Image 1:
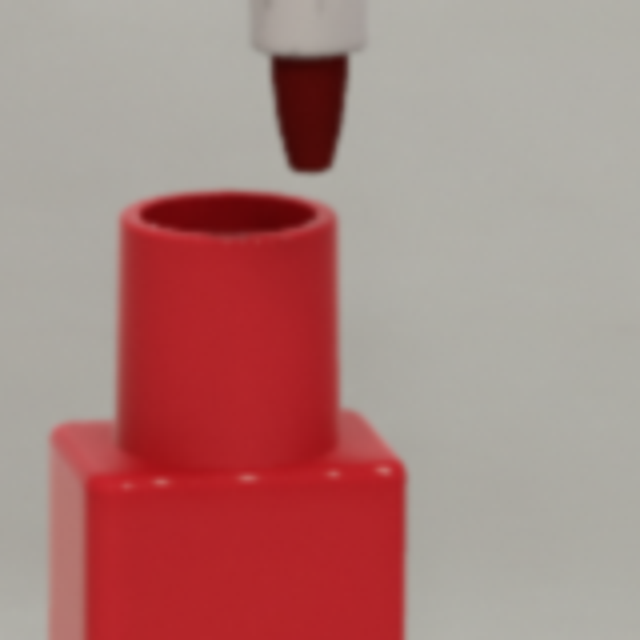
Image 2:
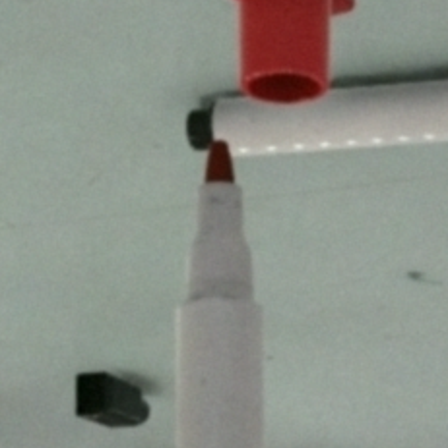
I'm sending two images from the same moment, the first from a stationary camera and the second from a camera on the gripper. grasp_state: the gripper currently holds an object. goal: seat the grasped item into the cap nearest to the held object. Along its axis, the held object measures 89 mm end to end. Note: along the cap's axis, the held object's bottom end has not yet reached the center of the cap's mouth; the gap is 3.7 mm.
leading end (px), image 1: (310, 171)
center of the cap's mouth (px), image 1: (228, 214)
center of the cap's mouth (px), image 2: (284, 87)
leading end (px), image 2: (219, 141)
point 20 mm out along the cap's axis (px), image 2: (284, 278)
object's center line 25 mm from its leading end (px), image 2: (220, 373)
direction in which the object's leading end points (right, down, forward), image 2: [-0.01, -0.99, 0.14]
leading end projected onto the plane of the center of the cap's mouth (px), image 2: (219, 107)
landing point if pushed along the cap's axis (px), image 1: (309, 259)
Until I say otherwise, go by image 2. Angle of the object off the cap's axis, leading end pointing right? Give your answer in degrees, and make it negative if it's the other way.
-0.7
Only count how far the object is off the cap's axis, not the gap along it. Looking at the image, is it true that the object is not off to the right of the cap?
Yes
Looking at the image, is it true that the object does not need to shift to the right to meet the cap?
No
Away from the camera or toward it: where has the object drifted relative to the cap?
Away from it
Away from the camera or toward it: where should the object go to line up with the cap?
Toward it
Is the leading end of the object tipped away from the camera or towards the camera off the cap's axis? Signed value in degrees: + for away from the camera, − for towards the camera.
1.1
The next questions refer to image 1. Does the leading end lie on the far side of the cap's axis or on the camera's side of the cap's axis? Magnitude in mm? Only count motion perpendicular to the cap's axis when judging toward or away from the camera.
camera's side, 8.2 mm
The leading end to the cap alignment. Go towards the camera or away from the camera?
away
